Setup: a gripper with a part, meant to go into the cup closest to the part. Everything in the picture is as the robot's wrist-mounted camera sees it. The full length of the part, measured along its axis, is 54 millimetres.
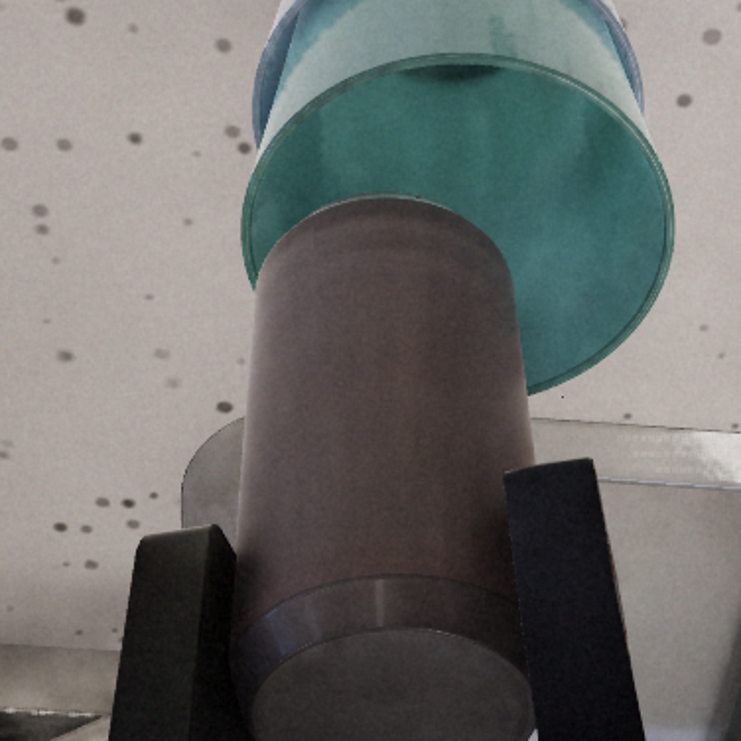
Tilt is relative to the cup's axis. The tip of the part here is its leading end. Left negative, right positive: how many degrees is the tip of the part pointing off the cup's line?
-2°
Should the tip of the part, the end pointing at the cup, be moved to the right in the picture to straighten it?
Yes
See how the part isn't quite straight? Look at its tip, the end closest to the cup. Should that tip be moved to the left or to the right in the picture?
Right
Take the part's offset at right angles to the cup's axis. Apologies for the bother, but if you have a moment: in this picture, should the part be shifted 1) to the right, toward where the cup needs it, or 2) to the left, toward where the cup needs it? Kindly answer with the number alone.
1
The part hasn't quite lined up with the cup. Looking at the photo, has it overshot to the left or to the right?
It has overshot to the left.
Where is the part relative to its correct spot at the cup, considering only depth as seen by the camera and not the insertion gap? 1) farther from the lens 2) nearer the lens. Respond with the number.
1
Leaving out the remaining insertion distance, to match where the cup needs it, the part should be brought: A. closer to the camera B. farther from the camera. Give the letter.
A
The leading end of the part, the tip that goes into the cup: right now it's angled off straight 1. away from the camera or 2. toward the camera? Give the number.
2
